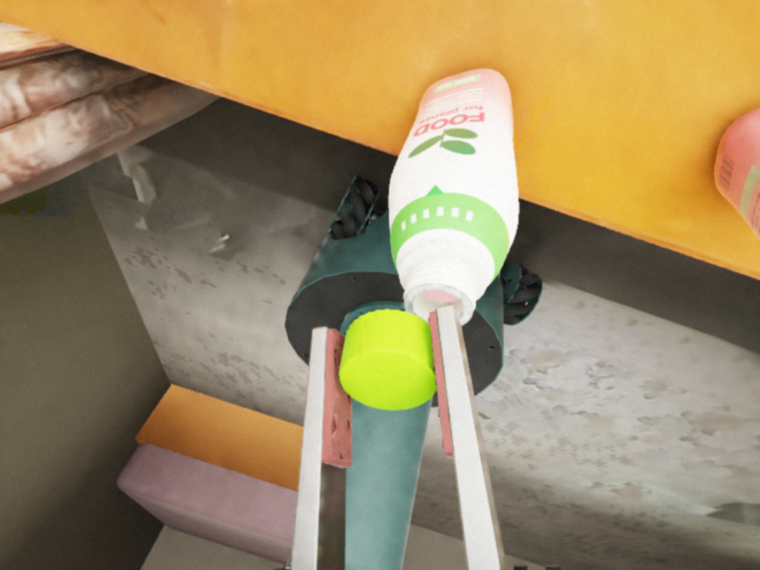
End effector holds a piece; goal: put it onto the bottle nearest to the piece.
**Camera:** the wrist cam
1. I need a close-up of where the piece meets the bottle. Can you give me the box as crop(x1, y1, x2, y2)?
crop(300, 170, 570, 440)
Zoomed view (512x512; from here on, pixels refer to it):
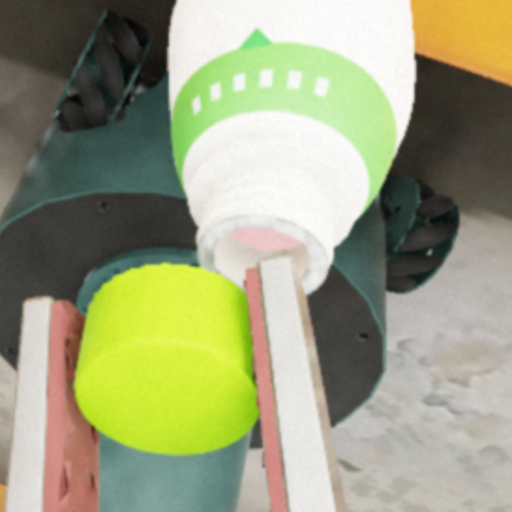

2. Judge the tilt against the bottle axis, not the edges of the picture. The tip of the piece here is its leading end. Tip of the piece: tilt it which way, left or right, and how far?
7° to the right
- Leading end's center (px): (174,328)
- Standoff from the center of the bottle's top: 18 mm
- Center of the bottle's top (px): (261,261)
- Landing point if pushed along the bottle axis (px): (192,253)

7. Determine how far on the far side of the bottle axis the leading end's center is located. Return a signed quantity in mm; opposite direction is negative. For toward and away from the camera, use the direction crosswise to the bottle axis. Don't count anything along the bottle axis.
2

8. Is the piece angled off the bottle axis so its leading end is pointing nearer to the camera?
No
